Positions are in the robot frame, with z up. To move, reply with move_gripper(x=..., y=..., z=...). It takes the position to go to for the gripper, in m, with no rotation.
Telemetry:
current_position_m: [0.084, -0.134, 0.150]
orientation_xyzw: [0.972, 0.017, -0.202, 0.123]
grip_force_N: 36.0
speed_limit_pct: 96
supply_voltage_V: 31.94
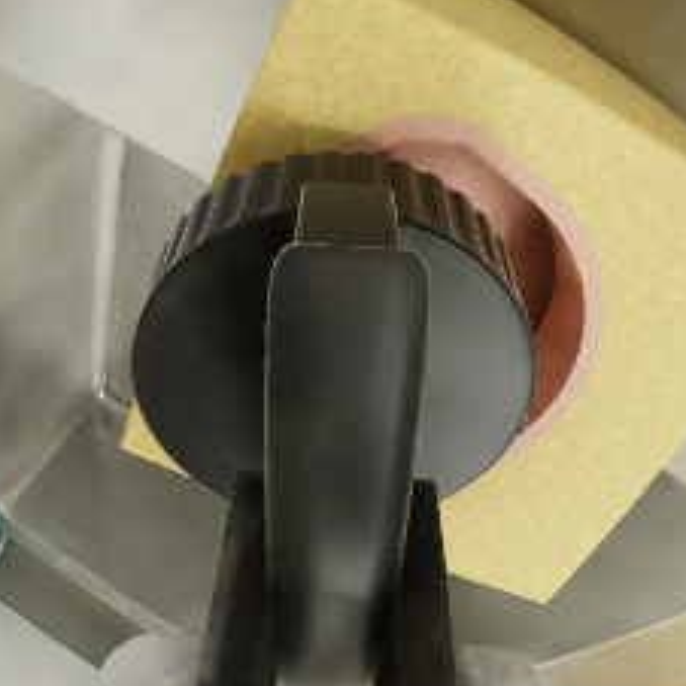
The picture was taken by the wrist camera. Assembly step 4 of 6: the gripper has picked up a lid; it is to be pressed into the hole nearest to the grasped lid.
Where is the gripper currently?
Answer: [0.084, -0.134, 0.150]
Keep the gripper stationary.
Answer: move_gripper(x=0.084, y=-0.134, z=0.150)
